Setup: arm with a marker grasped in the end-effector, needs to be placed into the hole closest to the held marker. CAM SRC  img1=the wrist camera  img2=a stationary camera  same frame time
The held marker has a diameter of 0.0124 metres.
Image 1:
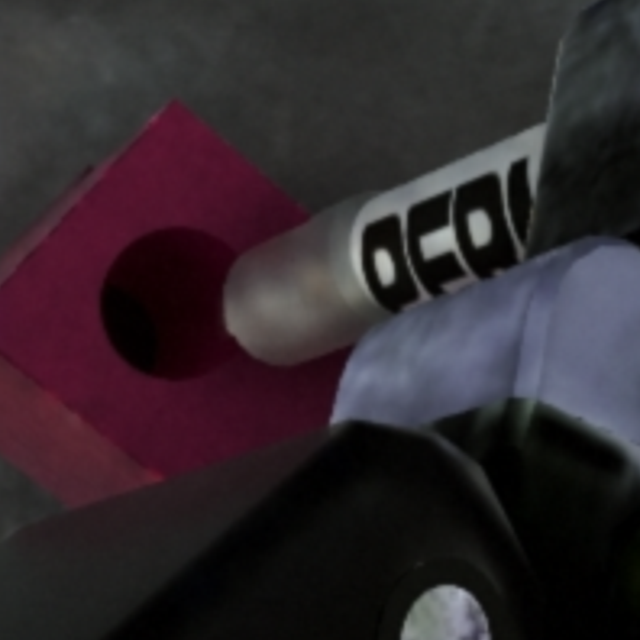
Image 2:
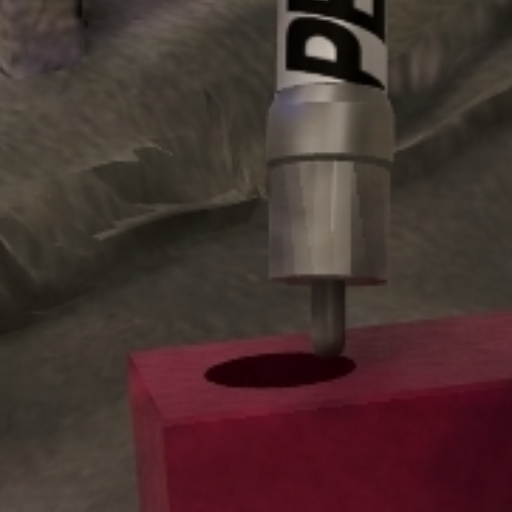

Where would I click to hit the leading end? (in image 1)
(232, 322)
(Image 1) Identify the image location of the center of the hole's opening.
(179, 302)
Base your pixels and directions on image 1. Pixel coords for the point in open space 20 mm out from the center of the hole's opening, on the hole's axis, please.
(247, 269)
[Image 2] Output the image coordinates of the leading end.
(327, 359)
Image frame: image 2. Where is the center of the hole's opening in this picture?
(279, 369)
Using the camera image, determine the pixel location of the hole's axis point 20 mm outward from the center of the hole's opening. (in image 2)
(264, 159)
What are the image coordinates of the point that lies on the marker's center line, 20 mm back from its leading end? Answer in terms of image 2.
(330, 155)
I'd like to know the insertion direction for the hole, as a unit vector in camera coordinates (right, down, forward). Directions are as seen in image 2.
[0.08, 0.99, 0.12]
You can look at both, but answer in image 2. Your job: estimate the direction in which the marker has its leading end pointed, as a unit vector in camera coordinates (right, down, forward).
[-0.03, 0.99, -0.14]
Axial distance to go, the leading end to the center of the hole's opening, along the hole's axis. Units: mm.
0.0 mm
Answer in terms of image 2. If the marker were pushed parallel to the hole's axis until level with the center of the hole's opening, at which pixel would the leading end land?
(327, 359)
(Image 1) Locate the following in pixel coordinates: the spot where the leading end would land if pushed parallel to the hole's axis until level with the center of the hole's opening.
(232, 322)
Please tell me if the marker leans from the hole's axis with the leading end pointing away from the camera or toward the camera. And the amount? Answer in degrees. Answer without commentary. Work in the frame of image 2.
16 degrees toward
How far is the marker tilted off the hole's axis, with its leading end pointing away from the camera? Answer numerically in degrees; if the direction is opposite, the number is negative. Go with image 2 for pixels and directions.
-16
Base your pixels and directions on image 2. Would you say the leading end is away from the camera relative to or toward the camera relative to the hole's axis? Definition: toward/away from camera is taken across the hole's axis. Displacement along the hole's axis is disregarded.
away
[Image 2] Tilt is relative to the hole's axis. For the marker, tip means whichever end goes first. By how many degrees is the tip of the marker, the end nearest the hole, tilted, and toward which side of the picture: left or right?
5° to the left
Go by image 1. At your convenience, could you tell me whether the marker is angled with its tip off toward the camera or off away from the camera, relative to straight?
Toward
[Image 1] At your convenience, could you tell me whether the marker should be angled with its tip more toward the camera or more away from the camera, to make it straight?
Away
